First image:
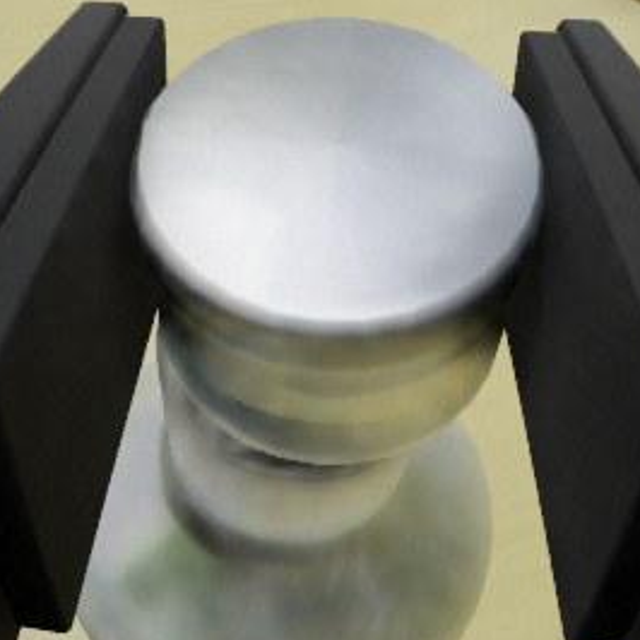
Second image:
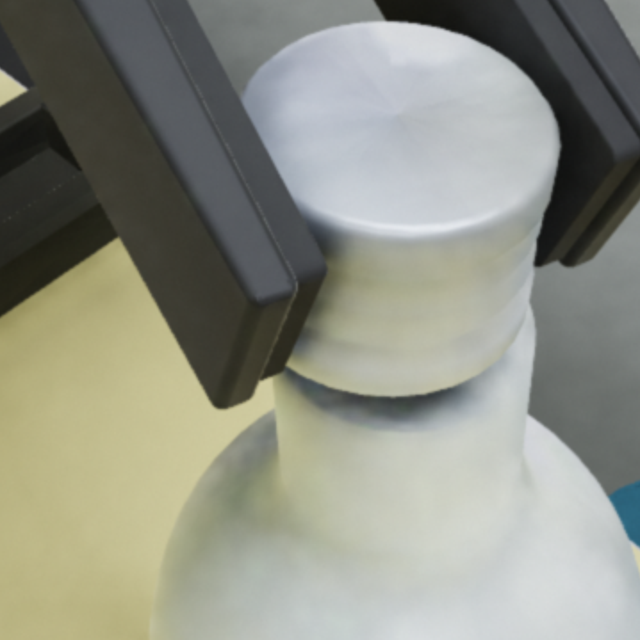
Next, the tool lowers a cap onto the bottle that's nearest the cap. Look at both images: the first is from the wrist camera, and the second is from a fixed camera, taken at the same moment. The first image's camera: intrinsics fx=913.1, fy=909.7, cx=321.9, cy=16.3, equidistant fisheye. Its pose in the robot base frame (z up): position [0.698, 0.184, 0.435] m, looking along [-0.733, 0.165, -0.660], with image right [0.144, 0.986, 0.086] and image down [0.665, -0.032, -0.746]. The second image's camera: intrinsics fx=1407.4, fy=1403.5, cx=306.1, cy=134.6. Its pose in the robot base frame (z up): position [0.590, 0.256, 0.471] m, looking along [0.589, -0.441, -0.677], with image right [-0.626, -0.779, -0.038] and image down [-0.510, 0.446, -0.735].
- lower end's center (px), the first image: (331, 315)
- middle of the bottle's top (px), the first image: (302, 342)
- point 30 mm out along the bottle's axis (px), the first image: (333, 131)
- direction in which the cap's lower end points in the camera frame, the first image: [-0.02, 0.76, 0.64]
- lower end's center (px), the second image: (379, 285)
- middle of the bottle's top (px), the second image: (401, 325)
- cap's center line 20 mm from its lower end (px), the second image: (395, 134)
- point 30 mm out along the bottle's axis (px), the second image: (403, 104)
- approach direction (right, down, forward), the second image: [0.04, 0.74, 0.68]
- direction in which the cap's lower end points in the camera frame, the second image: [-0.03, 0.74, 0.67]
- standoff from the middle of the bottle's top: 7 mm
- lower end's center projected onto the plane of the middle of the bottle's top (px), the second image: (380, 328)
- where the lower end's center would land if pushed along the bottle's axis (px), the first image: (324, 350)
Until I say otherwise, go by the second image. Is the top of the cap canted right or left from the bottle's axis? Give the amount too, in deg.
right, 4°
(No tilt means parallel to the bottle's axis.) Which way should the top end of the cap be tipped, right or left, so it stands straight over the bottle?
It should be tipped left.
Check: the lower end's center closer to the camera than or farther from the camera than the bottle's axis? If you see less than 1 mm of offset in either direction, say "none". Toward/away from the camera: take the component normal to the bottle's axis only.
none
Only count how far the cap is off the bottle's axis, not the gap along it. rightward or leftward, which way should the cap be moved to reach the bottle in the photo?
rightward
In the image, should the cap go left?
No
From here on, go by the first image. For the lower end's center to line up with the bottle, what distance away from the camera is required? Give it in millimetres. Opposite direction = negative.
1
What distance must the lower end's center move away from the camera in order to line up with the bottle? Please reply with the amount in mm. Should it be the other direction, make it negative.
1
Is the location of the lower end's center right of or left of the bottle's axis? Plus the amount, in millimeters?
right, 2 mm
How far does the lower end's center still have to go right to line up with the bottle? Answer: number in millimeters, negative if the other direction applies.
-2
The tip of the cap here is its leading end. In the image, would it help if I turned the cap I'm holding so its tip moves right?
No
